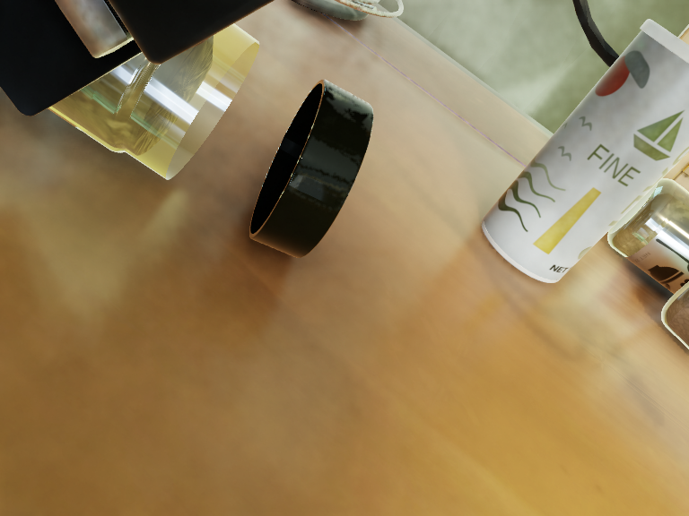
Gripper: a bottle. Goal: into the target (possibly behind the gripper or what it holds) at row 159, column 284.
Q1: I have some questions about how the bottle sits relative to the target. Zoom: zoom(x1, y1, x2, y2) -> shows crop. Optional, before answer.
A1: zoom(50, 0, 400, 350)
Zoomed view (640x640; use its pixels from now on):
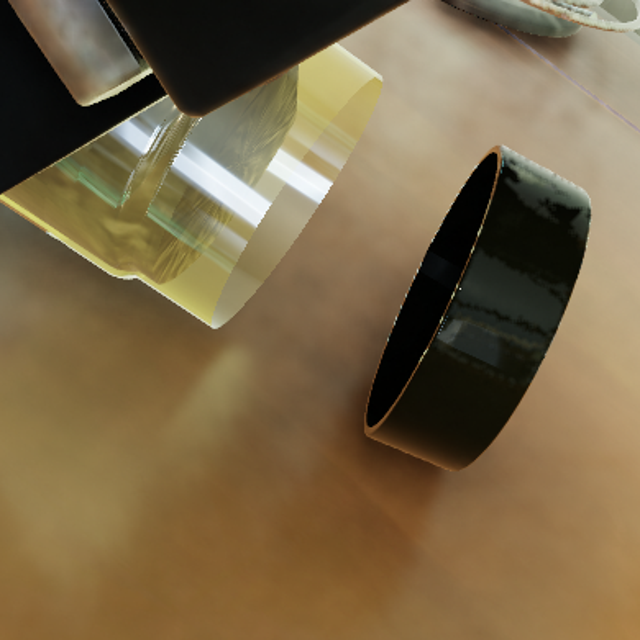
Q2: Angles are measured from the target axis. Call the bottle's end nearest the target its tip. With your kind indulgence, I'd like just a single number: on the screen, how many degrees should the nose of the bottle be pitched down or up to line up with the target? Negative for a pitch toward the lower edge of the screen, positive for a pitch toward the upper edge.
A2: +10°
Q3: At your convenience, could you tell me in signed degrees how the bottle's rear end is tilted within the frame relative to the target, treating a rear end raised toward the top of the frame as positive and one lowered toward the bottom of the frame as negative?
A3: +10°
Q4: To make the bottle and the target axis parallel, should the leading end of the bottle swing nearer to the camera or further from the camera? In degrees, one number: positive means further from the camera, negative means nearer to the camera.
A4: 7
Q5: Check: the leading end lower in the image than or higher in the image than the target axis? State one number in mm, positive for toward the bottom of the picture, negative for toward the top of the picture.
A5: -2.8
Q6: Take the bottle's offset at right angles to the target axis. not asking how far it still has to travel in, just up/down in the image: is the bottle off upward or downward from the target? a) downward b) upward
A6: b
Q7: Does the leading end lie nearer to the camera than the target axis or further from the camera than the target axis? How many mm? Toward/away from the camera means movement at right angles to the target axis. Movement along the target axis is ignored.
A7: nearer, 0.3 mm
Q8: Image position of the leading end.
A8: x=298, y=204
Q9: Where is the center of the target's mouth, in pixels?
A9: x=428, y=290
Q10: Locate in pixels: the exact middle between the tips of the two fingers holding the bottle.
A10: x=16, y=73
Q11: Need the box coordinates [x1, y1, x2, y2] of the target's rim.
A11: [366, 152, 498, 427]
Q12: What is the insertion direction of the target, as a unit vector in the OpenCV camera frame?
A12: [0.88, 0.39, 0.29]
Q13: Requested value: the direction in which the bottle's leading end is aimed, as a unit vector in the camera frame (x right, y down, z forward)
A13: [0.81, 0.55, 0.18]
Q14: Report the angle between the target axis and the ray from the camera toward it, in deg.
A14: 82 degrees
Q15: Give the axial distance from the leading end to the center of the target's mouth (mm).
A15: 20.4 mm
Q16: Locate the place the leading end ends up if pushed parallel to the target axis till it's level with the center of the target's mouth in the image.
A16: x=437, y=272
